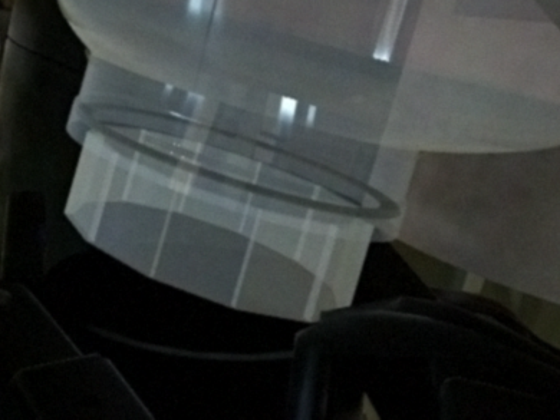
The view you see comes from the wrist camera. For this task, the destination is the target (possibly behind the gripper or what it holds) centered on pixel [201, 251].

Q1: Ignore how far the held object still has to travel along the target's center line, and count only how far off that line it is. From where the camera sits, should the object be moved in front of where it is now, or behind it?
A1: in front
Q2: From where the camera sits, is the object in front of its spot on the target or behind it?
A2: behind
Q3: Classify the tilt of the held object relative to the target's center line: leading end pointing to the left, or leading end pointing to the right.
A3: left
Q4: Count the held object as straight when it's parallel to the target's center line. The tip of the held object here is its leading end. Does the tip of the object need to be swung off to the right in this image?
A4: Yes.
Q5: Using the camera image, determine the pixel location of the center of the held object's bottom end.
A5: [196, 290]
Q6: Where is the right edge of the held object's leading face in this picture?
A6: [365, 311]
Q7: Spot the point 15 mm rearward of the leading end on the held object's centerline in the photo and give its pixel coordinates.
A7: [194, 374]
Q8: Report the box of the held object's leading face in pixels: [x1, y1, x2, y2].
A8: [39, 241, 366, 361]
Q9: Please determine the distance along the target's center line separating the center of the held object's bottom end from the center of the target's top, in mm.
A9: 7.5 mm
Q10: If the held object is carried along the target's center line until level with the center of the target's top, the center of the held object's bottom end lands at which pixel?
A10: [208, 249]
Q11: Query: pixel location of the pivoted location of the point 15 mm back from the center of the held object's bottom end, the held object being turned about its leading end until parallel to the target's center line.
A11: [173, 370]
